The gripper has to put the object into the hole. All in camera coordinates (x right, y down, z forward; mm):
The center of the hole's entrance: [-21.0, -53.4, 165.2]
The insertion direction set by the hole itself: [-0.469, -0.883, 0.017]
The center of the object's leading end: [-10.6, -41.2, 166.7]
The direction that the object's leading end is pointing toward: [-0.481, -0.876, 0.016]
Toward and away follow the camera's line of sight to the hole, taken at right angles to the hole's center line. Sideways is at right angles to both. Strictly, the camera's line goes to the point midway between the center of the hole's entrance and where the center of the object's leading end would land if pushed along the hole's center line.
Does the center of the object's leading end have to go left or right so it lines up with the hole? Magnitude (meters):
Left, 0.0034 m
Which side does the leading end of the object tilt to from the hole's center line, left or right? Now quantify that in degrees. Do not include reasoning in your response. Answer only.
Left, 1°
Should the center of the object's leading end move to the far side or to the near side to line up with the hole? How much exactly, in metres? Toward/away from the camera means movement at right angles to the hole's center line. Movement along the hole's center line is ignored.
Near side, 0.0020 m
